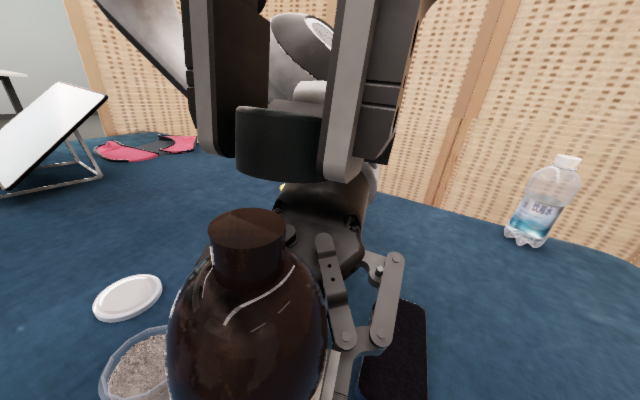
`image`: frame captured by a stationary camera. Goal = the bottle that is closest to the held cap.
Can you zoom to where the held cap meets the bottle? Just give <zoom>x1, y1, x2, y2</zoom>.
<zoom>180, 70, 420, 310</zoom>
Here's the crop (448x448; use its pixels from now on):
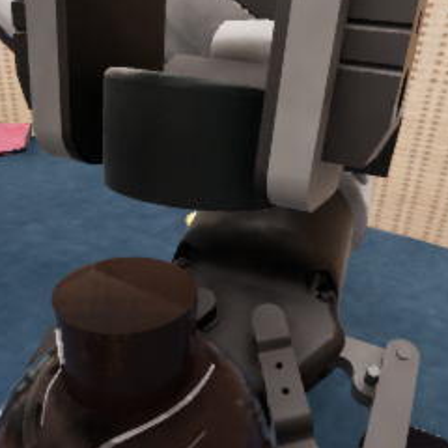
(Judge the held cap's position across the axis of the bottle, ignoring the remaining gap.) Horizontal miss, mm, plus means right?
12 mm
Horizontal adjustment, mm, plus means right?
-12 mm
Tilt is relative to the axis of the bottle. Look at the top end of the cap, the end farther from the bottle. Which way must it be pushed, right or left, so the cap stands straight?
Left
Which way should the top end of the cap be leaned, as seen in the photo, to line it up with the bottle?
Left
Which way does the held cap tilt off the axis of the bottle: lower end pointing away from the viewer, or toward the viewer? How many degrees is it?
7° toward
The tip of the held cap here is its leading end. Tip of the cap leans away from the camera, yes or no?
No
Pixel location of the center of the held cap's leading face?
[198, 186]
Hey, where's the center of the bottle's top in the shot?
[127, 289]
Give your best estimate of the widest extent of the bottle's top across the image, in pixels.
147
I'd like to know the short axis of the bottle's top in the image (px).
77
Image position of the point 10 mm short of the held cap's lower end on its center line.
[203, 120]
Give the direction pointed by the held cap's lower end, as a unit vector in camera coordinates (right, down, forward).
[-0.13, 0.94, 0.32]
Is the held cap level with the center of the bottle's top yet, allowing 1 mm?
no
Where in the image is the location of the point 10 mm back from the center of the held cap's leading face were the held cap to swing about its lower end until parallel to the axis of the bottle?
[200, 121]
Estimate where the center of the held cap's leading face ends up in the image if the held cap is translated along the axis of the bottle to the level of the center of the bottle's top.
[195, 292]
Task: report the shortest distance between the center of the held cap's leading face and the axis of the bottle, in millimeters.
12
